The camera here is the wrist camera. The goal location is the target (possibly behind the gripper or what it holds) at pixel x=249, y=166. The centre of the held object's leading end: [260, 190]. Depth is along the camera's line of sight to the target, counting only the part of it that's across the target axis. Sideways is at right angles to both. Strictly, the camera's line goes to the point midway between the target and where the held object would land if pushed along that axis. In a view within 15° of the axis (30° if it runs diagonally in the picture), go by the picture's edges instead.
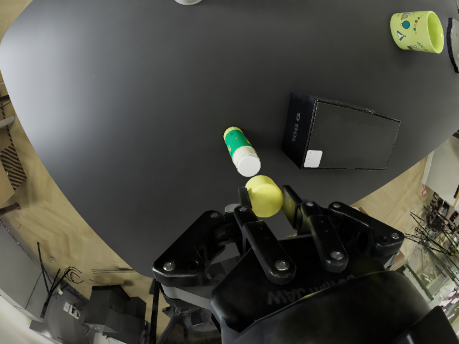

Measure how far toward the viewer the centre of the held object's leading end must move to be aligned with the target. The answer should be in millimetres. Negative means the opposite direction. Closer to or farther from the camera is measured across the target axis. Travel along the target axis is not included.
+10.9
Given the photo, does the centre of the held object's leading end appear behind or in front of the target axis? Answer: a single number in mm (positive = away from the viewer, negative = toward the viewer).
+10.9
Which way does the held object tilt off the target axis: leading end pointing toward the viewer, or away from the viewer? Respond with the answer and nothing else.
Away
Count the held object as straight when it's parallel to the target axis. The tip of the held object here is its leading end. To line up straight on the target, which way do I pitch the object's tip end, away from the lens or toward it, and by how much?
Toward the lens, 16.2°
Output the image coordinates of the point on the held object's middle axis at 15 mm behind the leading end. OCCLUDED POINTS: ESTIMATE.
[263, 195]
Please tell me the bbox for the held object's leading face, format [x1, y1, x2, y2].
[244, 175, 275, 205]
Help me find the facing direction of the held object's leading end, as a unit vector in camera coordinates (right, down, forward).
[-0.03, -0.23, 0.97]
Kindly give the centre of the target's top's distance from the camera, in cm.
21.3 cm
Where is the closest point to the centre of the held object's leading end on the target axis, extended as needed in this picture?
[257, 181]
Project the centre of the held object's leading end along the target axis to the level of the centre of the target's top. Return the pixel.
[252, 175]
